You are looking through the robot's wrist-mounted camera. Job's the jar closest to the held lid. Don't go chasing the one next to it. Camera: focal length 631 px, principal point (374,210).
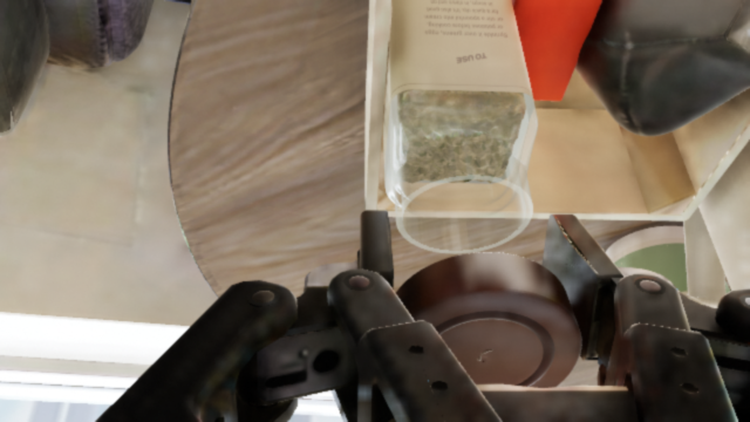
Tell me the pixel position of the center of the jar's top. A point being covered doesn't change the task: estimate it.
(464,217)
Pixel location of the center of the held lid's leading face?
(476,318)
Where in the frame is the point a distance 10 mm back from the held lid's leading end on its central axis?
(482,350)
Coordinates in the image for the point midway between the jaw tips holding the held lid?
(463,239)
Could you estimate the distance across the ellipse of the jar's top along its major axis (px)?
137 px
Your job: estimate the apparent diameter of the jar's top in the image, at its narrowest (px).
78 px
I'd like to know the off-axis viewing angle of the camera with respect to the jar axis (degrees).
56°
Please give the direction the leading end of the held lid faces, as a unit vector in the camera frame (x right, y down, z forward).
[-0.01, -0.62, 0.78]
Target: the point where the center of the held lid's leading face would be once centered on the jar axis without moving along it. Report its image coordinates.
(476,326)
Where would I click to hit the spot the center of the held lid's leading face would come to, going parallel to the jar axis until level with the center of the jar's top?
(463,207)
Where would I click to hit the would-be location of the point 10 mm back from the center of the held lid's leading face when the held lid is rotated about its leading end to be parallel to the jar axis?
(481,356)
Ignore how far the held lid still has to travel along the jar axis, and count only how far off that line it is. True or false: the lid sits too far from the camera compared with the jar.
False
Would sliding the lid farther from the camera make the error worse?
No
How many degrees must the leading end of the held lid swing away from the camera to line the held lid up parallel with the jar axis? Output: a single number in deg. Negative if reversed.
-16
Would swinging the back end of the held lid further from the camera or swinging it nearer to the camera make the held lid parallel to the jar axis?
further
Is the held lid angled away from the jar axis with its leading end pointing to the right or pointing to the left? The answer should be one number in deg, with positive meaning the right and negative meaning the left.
-3
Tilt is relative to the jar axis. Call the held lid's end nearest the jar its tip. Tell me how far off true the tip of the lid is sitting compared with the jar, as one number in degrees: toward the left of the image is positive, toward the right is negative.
3°
